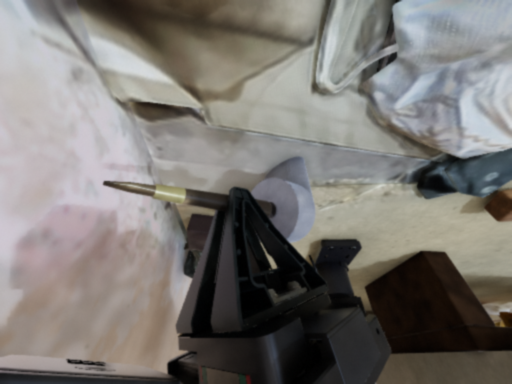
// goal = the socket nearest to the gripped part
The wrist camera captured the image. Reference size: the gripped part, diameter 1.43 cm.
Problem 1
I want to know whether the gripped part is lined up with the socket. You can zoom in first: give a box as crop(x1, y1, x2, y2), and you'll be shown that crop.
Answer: crop(200, 150, 300, 250)
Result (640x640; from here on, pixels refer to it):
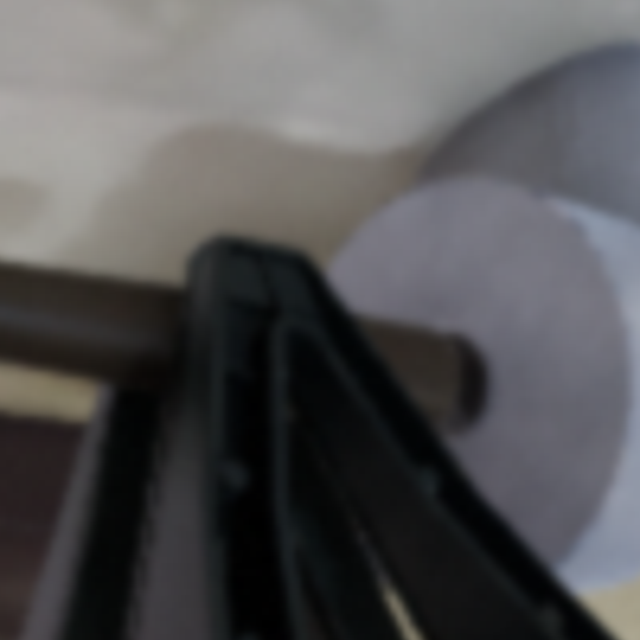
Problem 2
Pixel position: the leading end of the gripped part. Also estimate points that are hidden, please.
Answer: (425, 380)
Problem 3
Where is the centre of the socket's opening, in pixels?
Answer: (443, 384)
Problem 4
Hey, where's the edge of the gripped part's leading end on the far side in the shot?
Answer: (388, 377)
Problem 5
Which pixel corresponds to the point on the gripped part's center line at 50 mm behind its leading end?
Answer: (87, 326)
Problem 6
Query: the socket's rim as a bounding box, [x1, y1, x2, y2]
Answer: [401, 331, 487, 439]
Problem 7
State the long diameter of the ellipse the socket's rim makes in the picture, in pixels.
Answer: 108 px
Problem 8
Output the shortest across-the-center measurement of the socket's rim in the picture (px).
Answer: 86 px
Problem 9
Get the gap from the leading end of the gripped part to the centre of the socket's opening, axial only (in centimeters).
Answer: 1.1 cm
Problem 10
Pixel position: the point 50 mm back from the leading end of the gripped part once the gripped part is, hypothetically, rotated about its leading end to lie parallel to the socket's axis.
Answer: (115, 347)
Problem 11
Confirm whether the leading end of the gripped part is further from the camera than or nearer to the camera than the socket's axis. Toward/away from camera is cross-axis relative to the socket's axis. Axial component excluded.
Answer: Nearer
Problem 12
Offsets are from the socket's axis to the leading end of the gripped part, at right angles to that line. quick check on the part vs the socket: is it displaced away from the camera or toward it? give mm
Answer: toward the camera, 5 mm
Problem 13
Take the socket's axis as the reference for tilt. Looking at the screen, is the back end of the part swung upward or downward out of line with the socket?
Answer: upward
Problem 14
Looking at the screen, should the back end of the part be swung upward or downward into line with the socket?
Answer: downward
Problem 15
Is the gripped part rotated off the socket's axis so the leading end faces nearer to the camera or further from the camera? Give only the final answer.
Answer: Nearer
